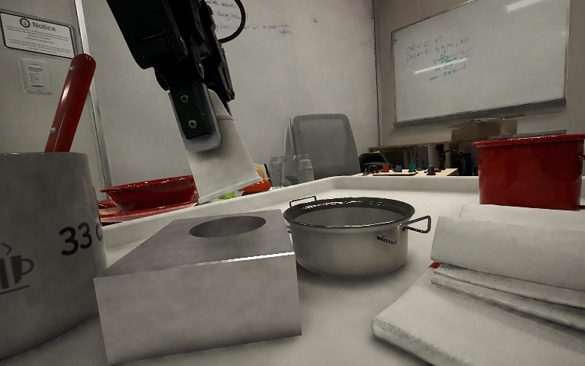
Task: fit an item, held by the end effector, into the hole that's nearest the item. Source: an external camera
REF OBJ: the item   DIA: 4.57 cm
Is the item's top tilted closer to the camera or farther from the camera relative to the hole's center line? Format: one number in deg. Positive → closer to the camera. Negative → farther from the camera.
-7

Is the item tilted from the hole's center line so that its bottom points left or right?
right

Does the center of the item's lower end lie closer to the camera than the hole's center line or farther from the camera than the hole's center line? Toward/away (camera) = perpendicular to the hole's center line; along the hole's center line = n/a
farther
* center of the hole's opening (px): (228, 225)
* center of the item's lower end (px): (232, 192)
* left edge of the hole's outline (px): (189, 230)
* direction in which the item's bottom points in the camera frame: [0.35, 0.94, 0.05]
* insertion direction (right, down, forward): [0.08, 0.99, 0.11]
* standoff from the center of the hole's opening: 20.7 mm
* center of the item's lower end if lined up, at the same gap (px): (225, 194)
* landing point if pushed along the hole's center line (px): (235, 221)
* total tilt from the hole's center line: 16°
